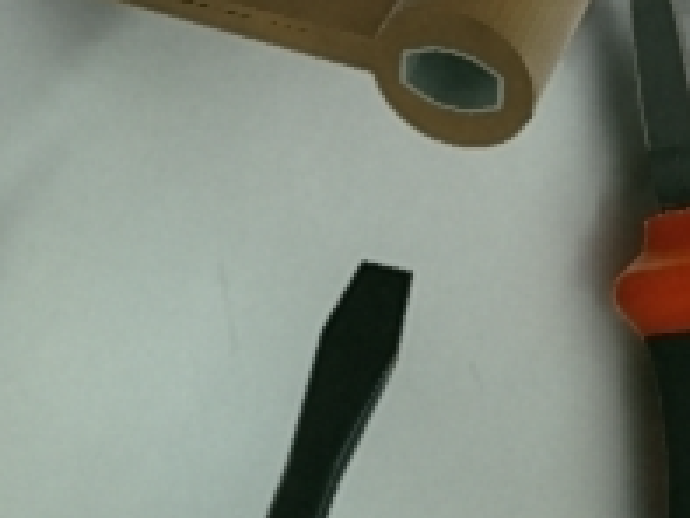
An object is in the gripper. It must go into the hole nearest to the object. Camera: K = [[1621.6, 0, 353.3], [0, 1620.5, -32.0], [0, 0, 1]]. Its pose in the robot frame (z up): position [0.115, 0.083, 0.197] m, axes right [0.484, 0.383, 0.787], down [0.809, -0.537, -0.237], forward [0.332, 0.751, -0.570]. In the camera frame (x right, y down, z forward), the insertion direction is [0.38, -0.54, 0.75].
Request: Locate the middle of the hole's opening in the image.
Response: x=451, y=79
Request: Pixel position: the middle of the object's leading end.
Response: x=387, y=268
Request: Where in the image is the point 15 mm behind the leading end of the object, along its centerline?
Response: x=338, y=401
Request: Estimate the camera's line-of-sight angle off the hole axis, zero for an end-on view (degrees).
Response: 43
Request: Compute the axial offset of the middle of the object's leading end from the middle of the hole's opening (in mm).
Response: 14
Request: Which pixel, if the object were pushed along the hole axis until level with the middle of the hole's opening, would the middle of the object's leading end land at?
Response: x=443, y=166
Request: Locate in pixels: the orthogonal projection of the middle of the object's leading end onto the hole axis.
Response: x=394, y=180
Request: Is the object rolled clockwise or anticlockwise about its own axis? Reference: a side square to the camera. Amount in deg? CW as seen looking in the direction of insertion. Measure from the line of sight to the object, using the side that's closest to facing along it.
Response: 12° anticlockwise
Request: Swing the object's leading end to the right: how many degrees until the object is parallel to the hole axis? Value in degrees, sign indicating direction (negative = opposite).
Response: 7
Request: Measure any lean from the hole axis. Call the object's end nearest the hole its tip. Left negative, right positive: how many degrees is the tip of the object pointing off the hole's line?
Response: -7°
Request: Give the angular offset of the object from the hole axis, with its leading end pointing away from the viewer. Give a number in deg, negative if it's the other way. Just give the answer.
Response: 0
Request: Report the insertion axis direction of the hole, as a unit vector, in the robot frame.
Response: [0.00, 1.00, 0.00]
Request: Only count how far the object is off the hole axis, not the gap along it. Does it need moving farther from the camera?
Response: No.
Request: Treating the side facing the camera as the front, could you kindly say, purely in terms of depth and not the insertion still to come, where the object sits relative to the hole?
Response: Behind it
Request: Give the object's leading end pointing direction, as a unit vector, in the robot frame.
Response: [-0.09, 0.99, -0.07]
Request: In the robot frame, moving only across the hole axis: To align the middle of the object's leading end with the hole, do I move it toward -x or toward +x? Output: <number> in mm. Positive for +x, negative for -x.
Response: -9
